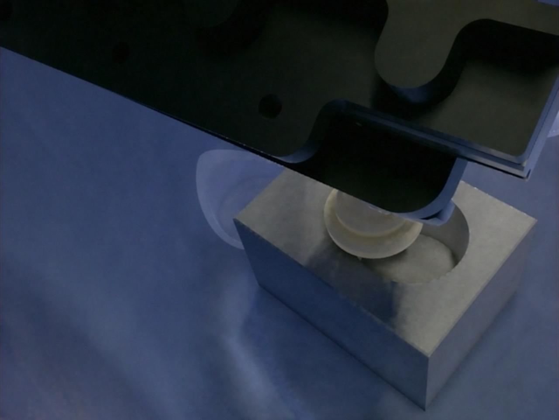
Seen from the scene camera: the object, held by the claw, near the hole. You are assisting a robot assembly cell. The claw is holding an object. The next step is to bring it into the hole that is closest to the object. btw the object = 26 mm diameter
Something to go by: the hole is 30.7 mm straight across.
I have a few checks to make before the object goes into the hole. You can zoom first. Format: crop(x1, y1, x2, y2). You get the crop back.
crop(200, 50, 520, 370)
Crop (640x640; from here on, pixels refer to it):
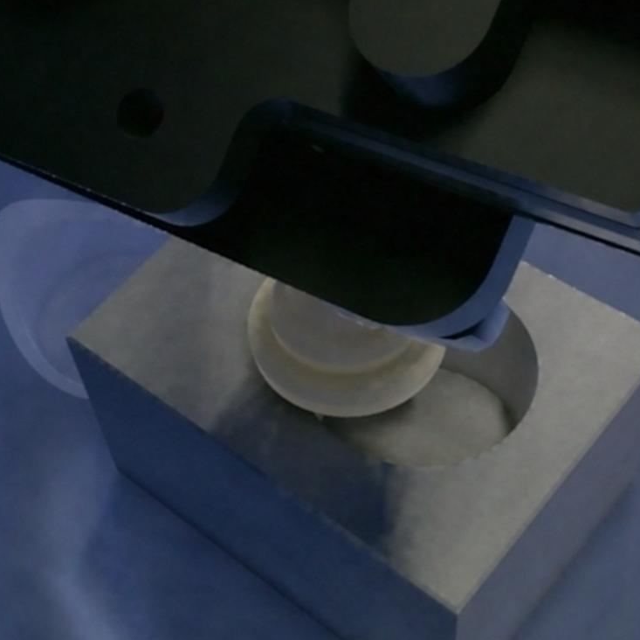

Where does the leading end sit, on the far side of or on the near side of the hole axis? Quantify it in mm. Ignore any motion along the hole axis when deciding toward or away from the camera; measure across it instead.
far side, 2.7 mm

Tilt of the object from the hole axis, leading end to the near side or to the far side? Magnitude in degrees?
far side, 1°

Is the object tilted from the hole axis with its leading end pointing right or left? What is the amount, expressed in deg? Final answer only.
0°
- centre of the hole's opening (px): [417, 364]
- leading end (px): [348, 334]
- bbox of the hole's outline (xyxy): [301, 273, 538, 466]
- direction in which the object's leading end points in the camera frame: [0.17, 0.57, 0.80]
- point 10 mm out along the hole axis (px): [418, 320]
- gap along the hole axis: 3.6 mm
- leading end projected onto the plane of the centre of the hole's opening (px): [349, 350]
